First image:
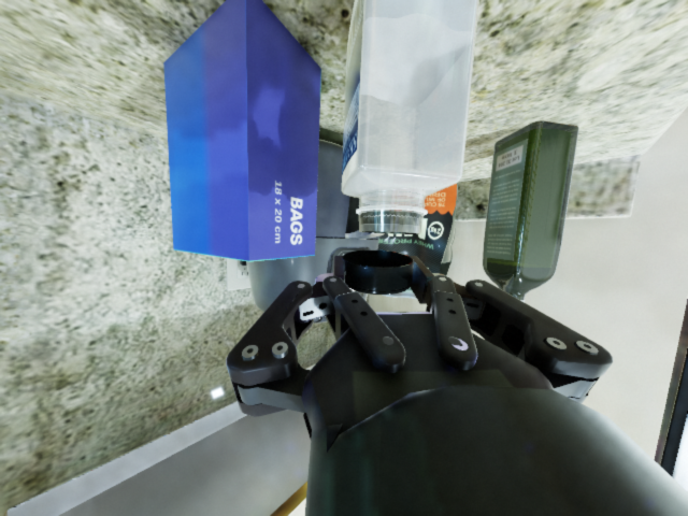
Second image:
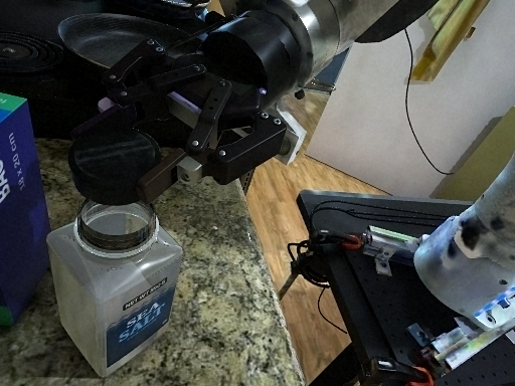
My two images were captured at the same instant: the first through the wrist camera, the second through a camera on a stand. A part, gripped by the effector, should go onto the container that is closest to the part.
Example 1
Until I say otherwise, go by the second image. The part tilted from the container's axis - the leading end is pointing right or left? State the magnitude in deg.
right, 6°
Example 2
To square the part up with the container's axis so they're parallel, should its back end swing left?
no
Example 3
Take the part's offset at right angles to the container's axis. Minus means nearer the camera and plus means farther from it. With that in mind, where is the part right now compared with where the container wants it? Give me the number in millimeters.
+14 mm
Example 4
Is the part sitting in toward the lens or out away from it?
out
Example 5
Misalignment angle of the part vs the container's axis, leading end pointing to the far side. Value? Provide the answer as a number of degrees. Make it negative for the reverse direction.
8
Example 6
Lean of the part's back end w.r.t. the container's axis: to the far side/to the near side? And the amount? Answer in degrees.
near side, 8°
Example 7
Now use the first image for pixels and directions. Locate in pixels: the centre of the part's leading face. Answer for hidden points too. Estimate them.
(376, 257)
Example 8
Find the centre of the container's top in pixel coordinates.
(389, 232)
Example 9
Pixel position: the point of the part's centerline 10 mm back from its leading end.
(376, 269)
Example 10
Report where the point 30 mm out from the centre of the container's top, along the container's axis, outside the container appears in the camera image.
(386, 269)
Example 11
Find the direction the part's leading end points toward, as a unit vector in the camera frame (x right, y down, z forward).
[0.01, -0.97, -0.26]
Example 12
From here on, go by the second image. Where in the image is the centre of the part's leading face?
(119, 174)
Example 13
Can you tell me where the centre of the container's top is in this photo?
(118, 209)
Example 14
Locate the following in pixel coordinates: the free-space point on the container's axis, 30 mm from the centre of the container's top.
(119, 175)
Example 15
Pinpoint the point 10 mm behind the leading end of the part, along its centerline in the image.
(117, 163)
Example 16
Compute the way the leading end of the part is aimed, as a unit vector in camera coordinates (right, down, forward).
[-0.21, 0.63, 0.75]
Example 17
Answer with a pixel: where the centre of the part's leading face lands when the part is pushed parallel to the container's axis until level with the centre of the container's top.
(118, 195)
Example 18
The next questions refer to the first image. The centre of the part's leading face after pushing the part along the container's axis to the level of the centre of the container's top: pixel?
(378, 232)
